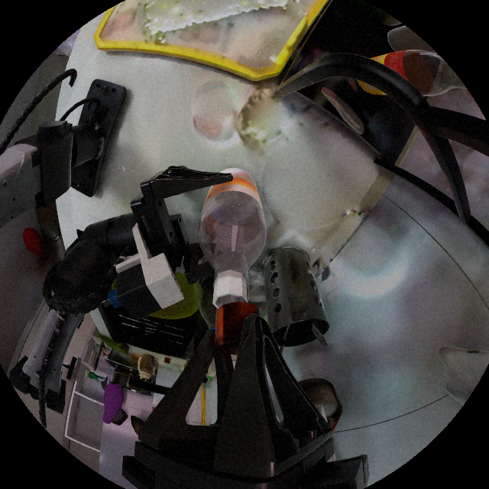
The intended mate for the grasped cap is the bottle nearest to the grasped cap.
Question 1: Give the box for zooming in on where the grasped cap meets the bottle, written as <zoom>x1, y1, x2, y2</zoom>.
<zoom>200, 270, 300, 370</zoom>
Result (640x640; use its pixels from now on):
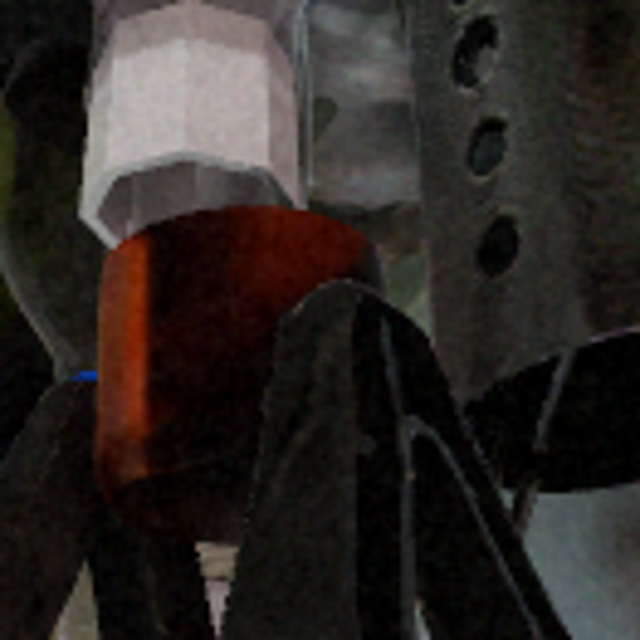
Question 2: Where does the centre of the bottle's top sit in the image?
[190, 216]
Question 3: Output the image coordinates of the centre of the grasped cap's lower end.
[243, 281]
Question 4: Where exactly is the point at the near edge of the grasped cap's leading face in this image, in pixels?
[246, 205]
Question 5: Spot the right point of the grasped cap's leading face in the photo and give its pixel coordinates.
[384, 276]
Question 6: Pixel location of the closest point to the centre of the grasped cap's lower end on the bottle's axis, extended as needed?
[189, 286]
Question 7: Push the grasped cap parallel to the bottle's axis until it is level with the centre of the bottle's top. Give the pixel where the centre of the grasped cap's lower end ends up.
[242, 211]
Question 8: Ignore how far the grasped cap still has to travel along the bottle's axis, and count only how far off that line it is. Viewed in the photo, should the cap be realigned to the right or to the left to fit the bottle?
Left
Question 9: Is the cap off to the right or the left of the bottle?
It's off to the right.
